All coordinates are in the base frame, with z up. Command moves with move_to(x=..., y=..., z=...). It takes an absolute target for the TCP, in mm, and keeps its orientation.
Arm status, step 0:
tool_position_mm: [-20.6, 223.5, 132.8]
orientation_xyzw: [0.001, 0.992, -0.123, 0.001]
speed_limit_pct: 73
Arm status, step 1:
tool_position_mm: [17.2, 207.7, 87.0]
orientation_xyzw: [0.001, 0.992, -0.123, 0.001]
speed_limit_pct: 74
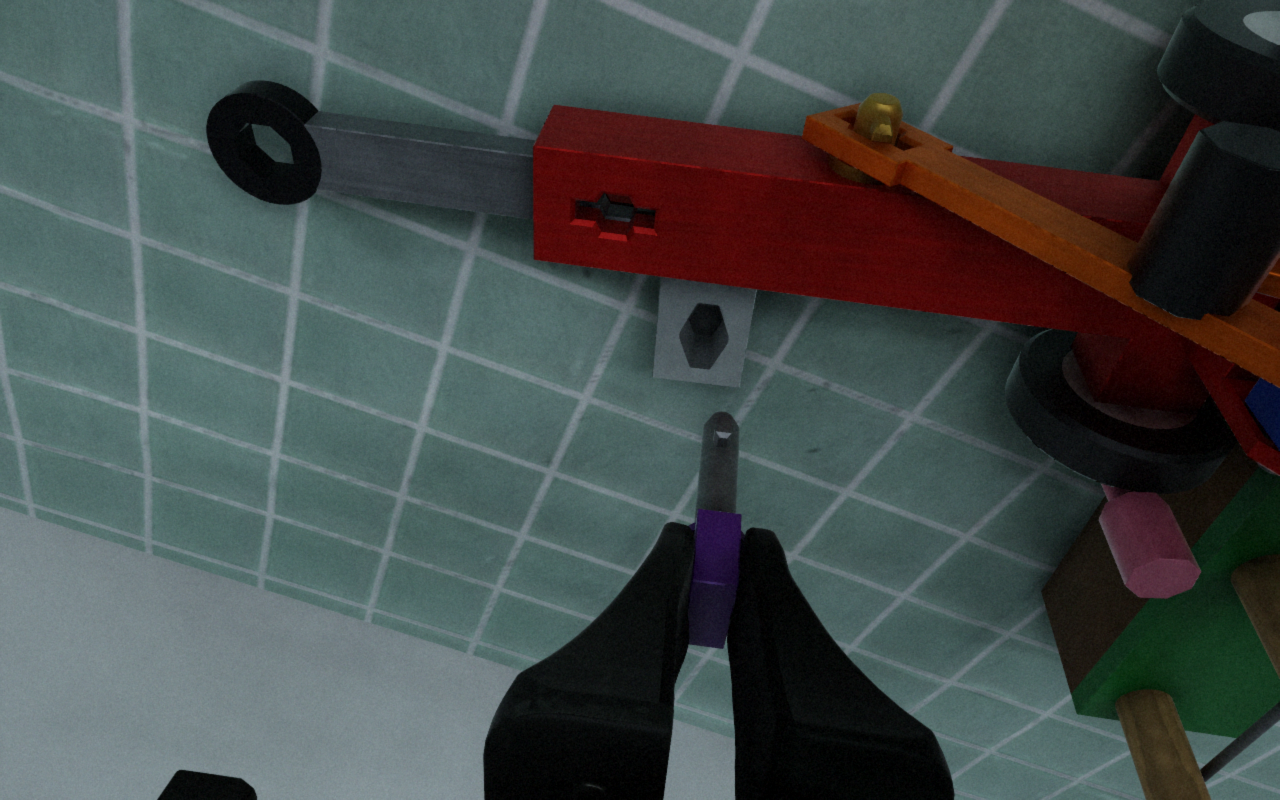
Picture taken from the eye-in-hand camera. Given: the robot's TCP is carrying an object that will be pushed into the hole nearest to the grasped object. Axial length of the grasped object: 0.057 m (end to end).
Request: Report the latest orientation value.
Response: [0.001, 0.992, -0.123, 0.001]

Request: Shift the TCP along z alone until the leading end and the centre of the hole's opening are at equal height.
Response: move_to(x=17.2, y=207.7, z=70.0)

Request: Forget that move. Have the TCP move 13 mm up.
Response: move_to(x=17.2, y=207.7, z=100.0)
